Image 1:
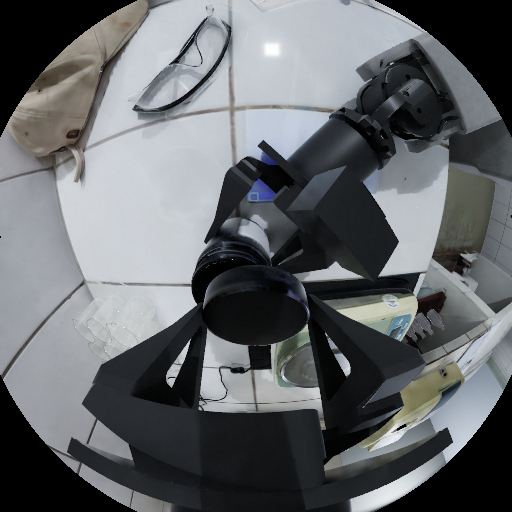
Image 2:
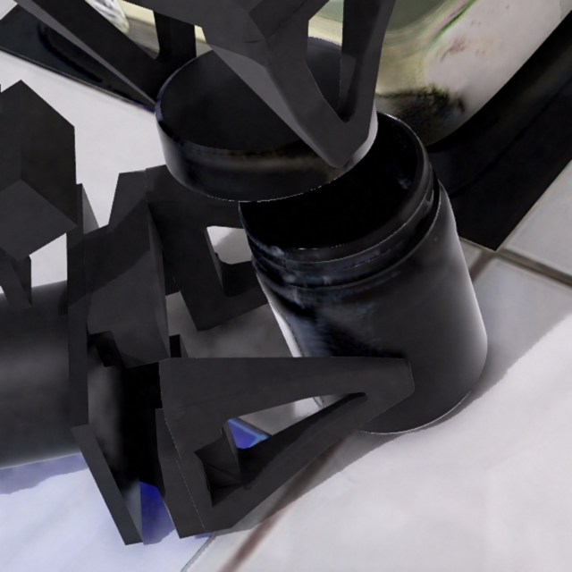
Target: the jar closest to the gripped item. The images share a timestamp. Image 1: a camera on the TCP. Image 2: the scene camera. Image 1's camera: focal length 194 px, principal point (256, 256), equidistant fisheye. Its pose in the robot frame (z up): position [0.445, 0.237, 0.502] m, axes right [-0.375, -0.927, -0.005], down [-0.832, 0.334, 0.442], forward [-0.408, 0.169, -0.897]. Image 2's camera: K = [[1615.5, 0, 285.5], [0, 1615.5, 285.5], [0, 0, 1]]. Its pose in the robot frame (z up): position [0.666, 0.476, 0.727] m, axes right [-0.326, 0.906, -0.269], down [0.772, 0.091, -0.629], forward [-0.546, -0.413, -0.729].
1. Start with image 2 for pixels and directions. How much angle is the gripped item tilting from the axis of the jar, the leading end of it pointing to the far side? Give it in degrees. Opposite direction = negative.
-8

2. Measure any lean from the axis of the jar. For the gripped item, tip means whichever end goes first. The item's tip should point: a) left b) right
b

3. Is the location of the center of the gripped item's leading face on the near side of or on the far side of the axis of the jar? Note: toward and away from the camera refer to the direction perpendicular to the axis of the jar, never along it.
Far side
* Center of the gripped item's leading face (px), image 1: (255, 302)
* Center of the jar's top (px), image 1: (230, 295)
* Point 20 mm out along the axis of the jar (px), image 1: (226, 314)
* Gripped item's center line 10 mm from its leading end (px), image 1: (256, 314)
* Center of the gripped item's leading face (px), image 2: (270, 136)
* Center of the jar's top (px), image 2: (329, 175)
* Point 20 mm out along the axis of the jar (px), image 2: (312, 128)
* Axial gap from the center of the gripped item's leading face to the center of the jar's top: 10.8 mm
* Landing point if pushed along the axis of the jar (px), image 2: (280, 161)
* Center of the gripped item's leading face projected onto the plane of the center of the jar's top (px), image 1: (255, 292)
